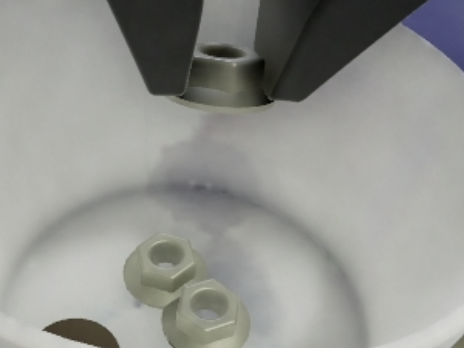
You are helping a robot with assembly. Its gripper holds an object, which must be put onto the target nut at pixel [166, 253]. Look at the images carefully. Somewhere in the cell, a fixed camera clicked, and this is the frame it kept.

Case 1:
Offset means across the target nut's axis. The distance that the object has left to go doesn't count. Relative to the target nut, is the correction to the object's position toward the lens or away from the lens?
Toward the lens
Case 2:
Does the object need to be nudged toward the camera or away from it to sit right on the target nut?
Toward it
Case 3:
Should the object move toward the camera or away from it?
toward
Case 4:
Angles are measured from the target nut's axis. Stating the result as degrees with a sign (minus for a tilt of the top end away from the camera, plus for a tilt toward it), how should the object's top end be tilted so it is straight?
+14°
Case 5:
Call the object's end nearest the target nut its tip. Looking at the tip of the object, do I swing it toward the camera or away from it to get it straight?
Away
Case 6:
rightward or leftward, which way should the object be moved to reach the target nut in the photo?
leftward
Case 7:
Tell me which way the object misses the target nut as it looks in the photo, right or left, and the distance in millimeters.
Right, 5.6 millimeters
